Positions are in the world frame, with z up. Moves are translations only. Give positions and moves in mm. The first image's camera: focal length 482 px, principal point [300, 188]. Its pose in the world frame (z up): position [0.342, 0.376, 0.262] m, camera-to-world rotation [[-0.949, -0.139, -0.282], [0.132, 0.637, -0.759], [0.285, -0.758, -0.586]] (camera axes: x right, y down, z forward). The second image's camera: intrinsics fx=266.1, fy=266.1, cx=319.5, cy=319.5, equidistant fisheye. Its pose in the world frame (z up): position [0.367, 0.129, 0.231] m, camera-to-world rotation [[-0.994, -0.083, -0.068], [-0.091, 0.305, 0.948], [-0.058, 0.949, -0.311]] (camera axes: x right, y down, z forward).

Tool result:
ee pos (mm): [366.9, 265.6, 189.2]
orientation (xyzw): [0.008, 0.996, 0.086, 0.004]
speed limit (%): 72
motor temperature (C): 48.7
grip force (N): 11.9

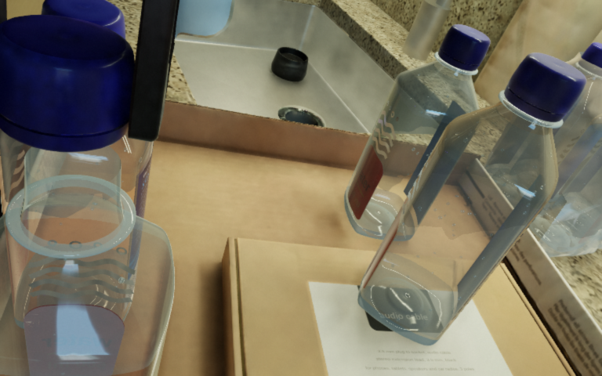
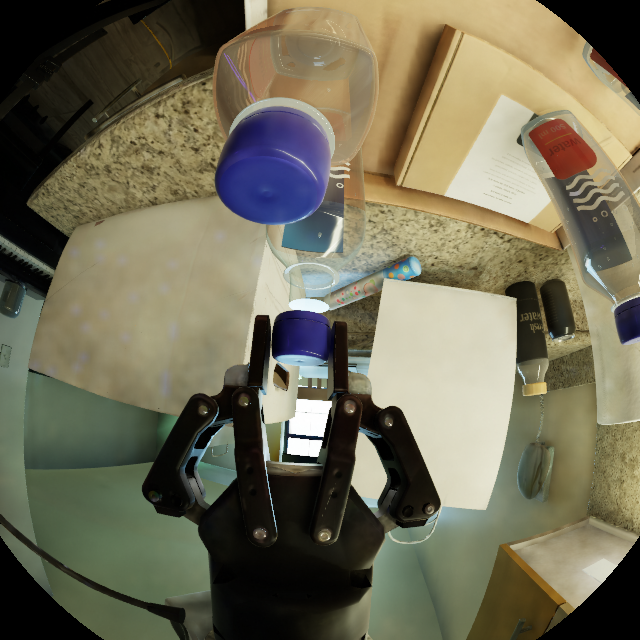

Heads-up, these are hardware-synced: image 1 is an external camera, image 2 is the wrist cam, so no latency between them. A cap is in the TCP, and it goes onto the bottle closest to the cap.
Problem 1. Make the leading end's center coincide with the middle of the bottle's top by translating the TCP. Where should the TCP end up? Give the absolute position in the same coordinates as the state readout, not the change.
[364.0, 268.8, 179.5]
